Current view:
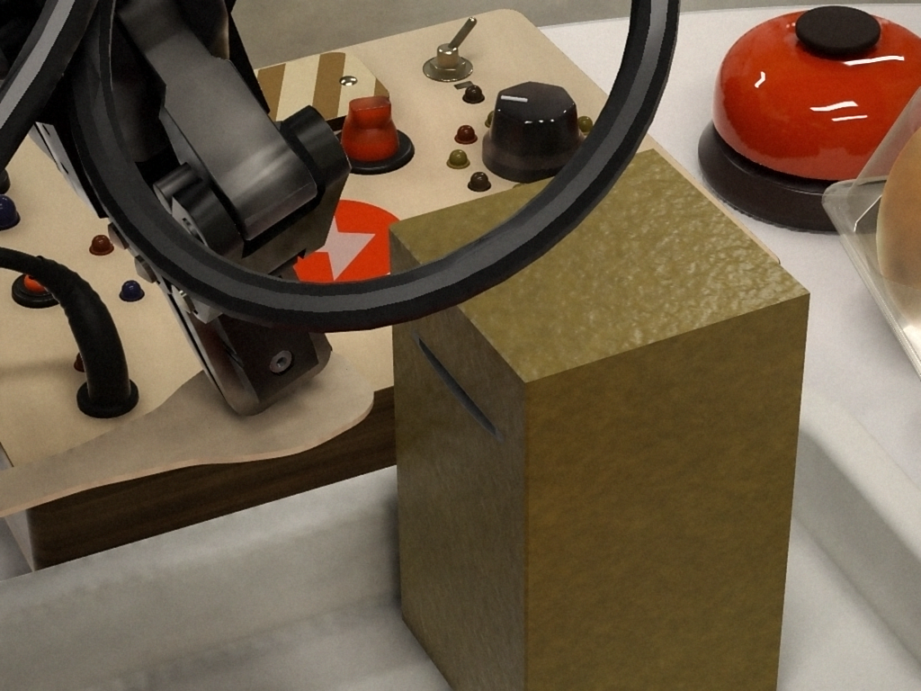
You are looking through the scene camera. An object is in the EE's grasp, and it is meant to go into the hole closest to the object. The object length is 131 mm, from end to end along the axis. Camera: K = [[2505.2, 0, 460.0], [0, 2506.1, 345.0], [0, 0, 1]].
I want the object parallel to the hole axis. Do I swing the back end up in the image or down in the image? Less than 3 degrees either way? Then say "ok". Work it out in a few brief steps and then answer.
Leading end at (359, 375)
50 mm back along its center line: (116, 452)
If it were straight, that would be at (110, 451)
The difference has a component of 2.7 px down in the image
At about 5.5 px/mm, that's 2.7 / 5.5 = 0.5 mm
Its back end leans asin(0.5 / 50) = 1° that way, so its leading end points up in the image
Answer: ok
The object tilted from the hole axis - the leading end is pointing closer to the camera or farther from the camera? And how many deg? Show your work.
If it were straight, the object would be seen about 71° from end-on
It's seen about 67° from end-on
Its back end leans 71 - 67 = 4° closer to the camera, so its leading end points farther from the camera
Answer: farther, 4 degrees
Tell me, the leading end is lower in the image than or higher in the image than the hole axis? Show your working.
Leading end at (359, 375), hole at (456, 389)
Gap along the axis ≈ 16.3 mm
Pushed straight in, it lands at (435, 351)
Its miss has a component of 42.3 px up in the image
Scale that way ≈ 5.23 px/mm
Offset = 42.3 / 5.23 = 8.1 mm
Answer: higher
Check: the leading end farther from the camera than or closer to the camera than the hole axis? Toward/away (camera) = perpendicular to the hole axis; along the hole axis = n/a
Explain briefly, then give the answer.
Leading end at (359, 375), hole at (456, 389)
Gap along the axis ≈ 16.3 mm
Pushed straight in, it lands at (435, 351)
Its miss has a component of 8.4 px farther from the camera
Scale that way ≈ 1.83 px/mm
Offset = 8.4 / 1.83 = 4.6 mm
Answer: farther
